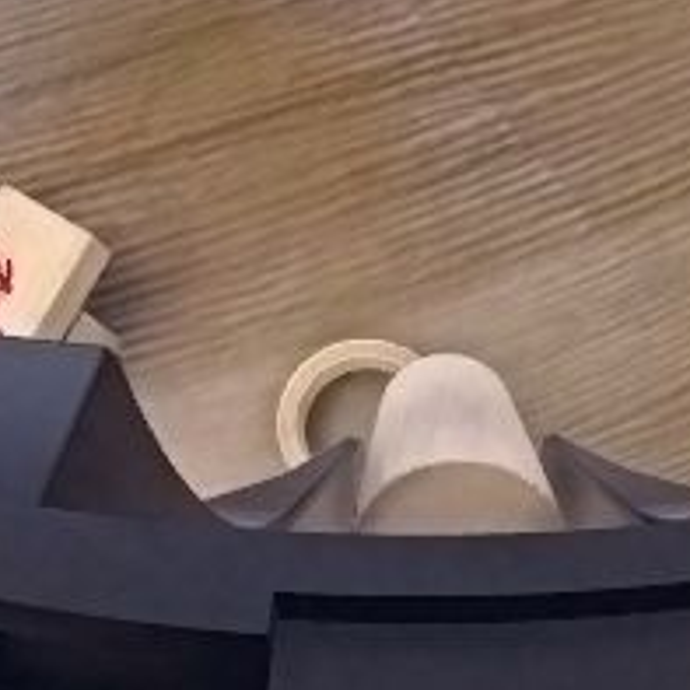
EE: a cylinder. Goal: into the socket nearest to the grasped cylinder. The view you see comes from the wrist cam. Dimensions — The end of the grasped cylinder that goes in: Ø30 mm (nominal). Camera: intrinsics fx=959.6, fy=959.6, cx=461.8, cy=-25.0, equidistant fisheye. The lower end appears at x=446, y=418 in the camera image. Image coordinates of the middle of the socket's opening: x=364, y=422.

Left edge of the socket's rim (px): x=293, y=419
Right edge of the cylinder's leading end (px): x=513, y=417
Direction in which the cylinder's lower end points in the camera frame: [-0.03, 0.24, 0.97]
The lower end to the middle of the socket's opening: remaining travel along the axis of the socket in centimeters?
Can't tell exactly from nearly end-on: probably 0.00 to 1.90 cm. A side view would help.
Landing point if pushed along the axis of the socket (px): x=445, y=425
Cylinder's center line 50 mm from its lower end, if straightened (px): x=447, y=382
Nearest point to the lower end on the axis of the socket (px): x=359, y=414
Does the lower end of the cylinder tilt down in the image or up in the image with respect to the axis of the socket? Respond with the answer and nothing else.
Up
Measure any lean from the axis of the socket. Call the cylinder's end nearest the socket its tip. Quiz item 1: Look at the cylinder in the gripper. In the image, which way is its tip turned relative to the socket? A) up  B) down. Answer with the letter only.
A
